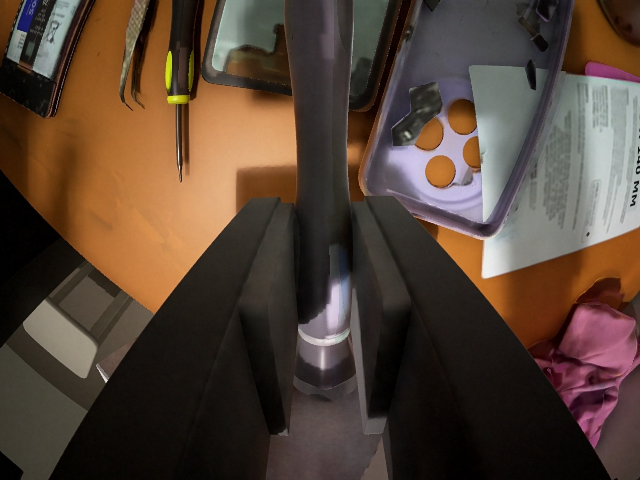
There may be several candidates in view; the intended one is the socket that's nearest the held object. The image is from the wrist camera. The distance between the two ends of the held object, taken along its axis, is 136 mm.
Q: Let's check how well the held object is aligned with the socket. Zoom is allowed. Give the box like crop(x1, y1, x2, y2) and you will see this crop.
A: crop(180, 90, 490, 400)
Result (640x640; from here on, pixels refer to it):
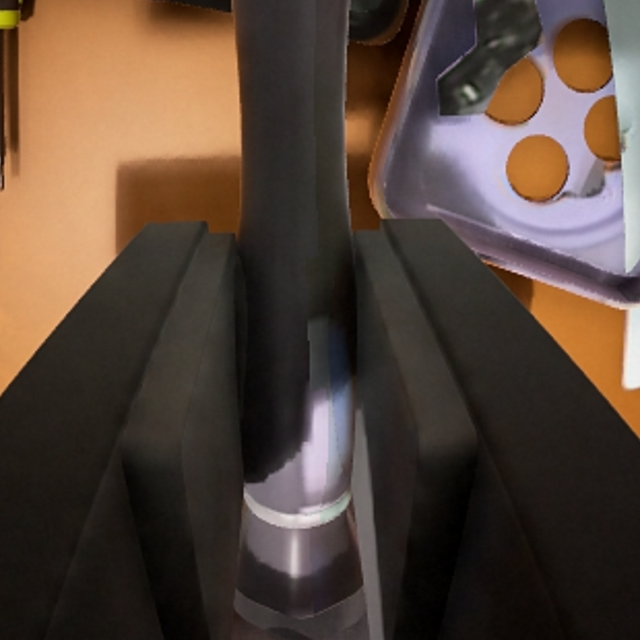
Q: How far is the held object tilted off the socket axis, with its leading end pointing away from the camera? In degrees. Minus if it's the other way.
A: -1
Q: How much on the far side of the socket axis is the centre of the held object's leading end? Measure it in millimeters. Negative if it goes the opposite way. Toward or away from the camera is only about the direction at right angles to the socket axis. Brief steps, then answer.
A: Leading end at (298, 572), socket at (298, 585)
Gap along the axis ≈ 3.5 mm
Pushed straight in, it lands at (295, 587)
Its miss has a component of 2.9 px toward the camera
Scale that way ≈ 5.51 px/mm
Offset = 2.9 / 5.51 = 0.5 mm
=> -0.5
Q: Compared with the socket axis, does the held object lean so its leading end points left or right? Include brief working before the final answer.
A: Leading end at (298, 572)
50 mm back along its center line: (293, 198)
If it were straight, that would be at (363, 208)
The difference has a component of 70.9 px left
At about 10.84 px/mm, that's 70.9 / 10.84 = 6.5 mm
Its tail end leans asin(6.5 / 50) = 7° that way, so its leading end points right
=> right
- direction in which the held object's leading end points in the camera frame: [0.02, 0.91, 0.41]
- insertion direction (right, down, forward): [-0.11, 0.89, 0.45]
